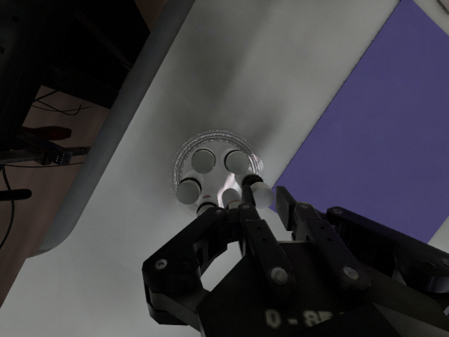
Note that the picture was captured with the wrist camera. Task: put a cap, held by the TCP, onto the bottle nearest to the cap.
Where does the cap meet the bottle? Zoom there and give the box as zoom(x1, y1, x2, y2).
zoom(200, 140, 300, 240)
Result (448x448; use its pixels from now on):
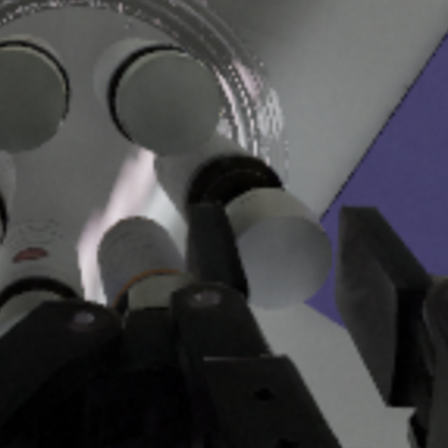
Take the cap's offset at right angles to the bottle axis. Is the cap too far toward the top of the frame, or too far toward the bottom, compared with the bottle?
Too far toward the bottom
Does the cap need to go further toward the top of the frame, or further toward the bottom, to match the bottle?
Further toward the top
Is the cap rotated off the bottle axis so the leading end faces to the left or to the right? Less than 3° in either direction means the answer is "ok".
ok
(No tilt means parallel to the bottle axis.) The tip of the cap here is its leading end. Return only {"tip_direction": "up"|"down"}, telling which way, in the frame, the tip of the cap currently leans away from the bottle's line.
{"tip_direction": "up"}
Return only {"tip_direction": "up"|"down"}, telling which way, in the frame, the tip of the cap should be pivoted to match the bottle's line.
{"tip_direction": "down"}
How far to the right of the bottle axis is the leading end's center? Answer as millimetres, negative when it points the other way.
1
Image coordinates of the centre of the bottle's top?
(246, 215)
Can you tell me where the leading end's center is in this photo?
(262, 232)
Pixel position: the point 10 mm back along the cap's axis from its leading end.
(275, 255)
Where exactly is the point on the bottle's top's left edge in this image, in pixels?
(205, 216)
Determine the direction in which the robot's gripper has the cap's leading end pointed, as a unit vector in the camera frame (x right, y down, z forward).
[-0.08, -0.34, 0.94]
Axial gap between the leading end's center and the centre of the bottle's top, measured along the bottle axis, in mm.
9 mm
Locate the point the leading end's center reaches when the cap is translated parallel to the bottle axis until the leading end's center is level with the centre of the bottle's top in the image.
(252, 221)
